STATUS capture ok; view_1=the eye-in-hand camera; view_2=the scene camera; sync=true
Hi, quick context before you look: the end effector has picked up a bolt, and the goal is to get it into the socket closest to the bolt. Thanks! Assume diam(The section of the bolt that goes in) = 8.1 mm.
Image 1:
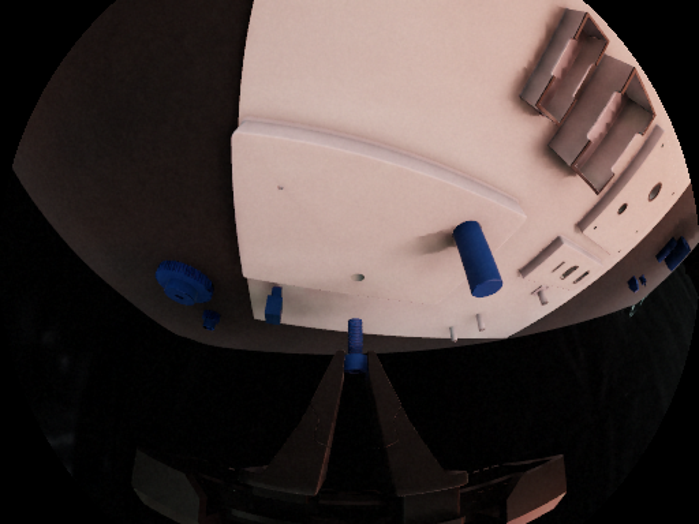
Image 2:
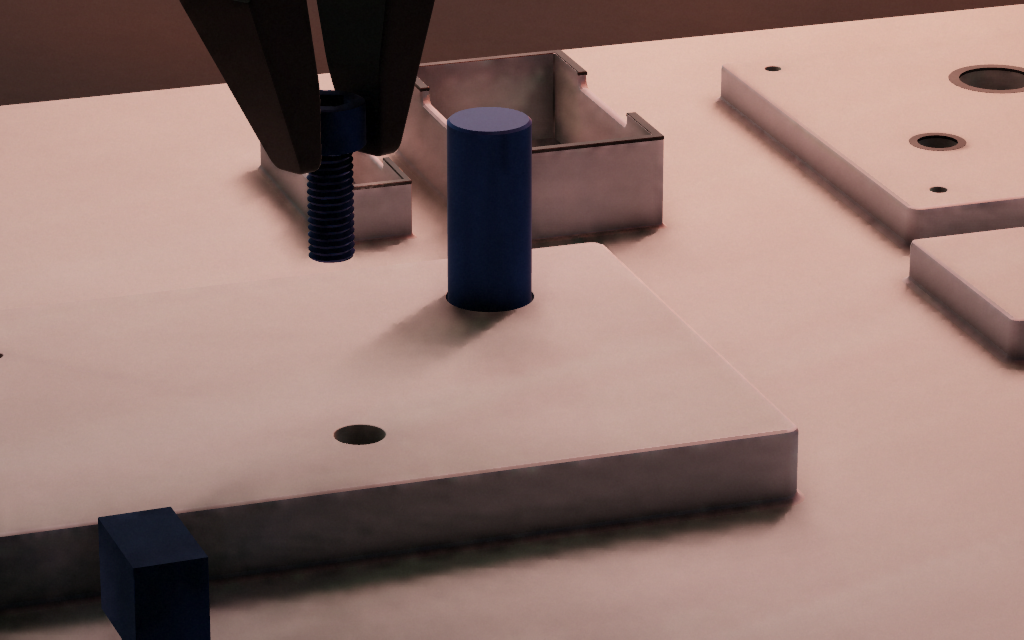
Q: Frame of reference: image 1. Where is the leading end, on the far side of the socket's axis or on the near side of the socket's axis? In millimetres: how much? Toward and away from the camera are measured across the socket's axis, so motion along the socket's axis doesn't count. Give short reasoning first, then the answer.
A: Image 1: leading end at (355, 321), socket at (357, 277)
Image 2: leading end at (331, 255), socket at (359, 434)
Let g be the gap along the axis, d the offset away from image 1's camera, and s the offset to the right in image 1
s ≈ -1.6 mm
In image 1 it looks 24.0 mm out along the axis: 0.84 g + 0.54 d = 24.0
In image 2 it looks 31.1 mm out along the axis: 0.92 g - 0.32 d + 0.21 s = 31.1
Solving: g = 32.2 mm, d = -5.7 mm
=> Near side, 5.7 mm
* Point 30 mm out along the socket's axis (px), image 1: (358, 321)
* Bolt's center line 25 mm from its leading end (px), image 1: (355, 365)
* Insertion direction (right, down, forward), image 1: [0.01, -0.80, 0.60]
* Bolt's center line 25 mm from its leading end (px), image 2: (328, 119)
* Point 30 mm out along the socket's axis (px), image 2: (357, 274)
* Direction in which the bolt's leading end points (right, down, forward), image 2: [0.00, 0.93, 0.36]
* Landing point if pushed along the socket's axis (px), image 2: (334, 426)
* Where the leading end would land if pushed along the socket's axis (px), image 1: (354, 272)
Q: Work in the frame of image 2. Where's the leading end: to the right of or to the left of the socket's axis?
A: Left
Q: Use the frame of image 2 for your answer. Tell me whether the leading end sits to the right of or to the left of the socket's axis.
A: Left
